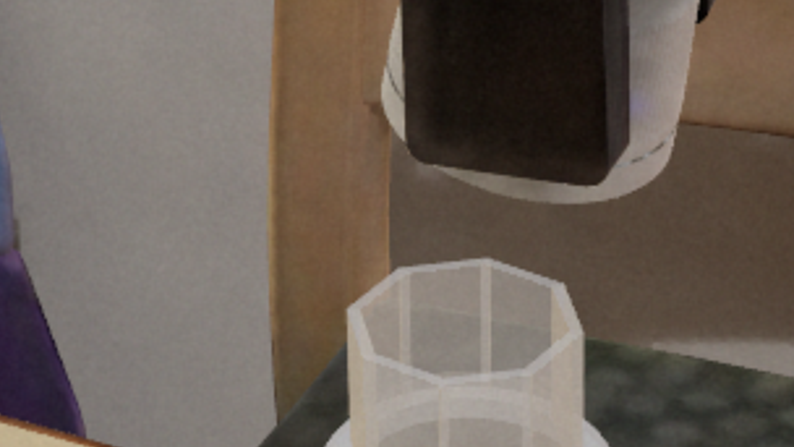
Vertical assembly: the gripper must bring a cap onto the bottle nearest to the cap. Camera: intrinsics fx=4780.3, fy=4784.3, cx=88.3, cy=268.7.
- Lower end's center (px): (526, 116)
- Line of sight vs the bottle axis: 57 degrees

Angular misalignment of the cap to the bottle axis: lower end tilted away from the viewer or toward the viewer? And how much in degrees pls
Away, 3 degrees

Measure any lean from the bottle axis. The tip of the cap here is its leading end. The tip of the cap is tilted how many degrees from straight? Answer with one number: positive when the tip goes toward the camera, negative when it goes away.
-3°
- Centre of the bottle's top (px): (464, 320)
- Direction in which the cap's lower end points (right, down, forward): [-0.13, 0.81, 0.58]

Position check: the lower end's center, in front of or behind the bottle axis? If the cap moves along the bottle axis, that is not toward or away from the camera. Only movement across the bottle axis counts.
In front

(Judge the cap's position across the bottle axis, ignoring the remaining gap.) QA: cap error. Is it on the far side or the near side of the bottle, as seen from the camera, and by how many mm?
Near side, 1.7 mm

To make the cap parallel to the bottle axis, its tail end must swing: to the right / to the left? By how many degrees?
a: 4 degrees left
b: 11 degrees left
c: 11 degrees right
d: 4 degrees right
b

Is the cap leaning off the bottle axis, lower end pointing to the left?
Yes

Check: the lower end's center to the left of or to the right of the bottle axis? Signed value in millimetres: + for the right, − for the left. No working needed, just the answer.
6.8
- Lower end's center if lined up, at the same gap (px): (461, 109)
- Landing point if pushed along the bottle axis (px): (527, 329)
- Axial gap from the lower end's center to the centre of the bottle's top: 26.4 mm
